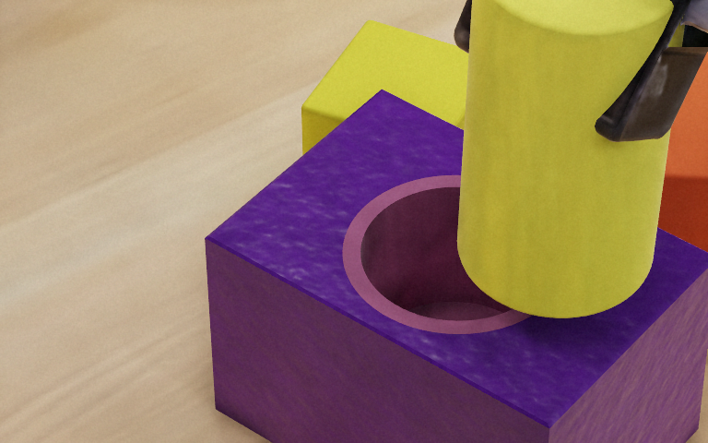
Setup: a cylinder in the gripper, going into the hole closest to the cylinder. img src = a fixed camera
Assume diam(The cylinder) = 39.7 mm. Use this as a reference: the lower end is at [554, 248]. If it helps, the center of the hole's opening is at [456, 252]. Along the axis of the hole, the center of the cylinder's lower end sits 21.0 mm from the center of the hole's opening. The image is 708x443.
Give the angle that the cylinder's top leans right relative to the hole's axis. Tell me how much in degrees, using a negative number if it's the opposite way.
+1

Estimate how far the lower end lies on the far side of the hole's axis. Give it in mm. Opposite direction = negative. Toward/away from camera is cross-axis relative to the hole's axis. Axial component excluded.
-19.7

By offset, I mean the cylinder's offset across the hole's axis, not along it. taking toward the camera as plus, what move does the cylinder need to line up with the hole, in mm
-19.7 mm

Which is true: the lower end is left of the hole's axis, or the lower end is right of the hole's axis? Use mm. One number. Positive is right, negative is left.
+20.3

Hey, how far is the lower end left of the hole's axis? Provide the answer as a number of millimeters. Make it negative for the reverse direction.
-20.3

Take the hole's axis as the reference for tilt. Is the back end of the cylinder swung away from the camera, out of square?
No
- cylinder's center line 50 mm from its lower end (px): [572, 64]
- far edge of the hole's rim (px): [460, 187]
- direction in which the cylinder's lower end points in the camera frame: [-0.02, 0.70, 0.71]
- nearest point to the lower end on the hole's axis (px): [458, 179]
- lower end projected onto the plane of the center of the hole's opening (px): [550, 322]
